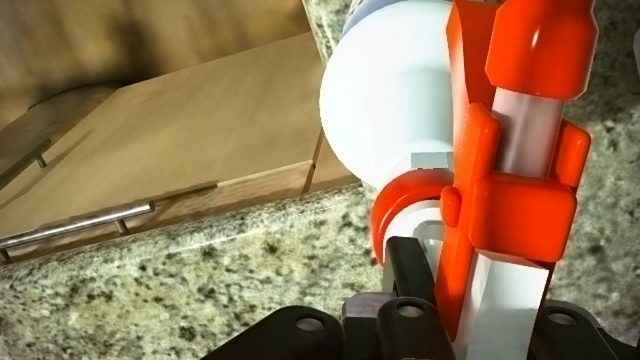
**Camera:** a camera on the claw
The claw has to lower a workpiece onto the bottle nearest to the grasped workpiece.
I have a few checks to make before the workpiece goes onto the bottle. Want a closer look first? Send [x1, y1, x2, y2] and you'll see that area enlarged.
[310, 40, 630, 360]
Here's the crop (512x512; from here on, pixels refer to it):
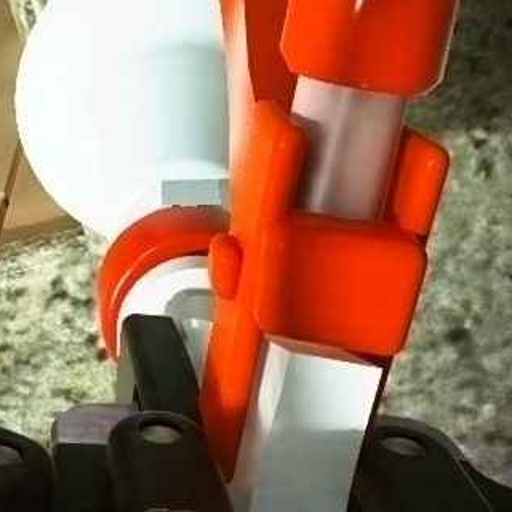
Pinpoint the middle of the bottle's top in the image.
x=189, y=266
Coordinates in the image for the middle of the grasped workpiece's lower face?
x=185, y=288
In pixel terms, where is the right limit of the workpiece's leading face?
x=274, y=280
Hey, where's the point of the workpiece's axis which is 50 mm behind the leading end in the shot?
x=228, y=424
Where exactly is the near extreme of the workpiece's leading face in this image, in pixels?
x=178, y=205
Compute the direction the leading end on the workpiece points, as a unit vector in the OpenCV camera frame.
[0.02, -0.33, 0.94]
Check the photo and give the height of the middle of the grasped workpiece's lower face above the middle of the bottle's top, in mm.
2.6 mm
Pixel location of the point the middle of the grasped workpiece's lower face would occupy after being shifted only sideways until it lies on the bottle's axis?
x=190, y=273
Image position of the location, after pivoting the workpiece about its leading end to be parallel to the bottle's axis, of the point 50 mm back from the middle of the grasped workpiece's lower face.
x=195, y=459
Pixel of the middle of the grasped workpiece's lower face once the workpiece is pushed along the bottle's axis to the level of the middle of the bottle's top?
x=184, y=281
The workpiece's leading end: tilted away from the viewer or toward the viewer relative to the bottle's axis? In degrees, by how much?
away, 6 deg
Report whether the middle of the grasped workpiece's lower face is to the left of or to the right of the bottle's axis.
left
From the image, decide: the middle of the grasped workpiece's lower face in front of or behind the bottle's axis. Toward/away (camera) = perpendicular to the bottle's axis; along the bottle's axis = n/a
behind
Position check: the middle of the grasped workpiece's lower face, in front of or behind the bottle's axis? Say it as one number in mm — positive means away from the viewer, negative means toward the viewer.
3.3
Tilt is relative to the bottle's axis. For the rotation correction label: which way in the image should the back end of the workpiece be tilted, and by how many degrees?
Left, 6°
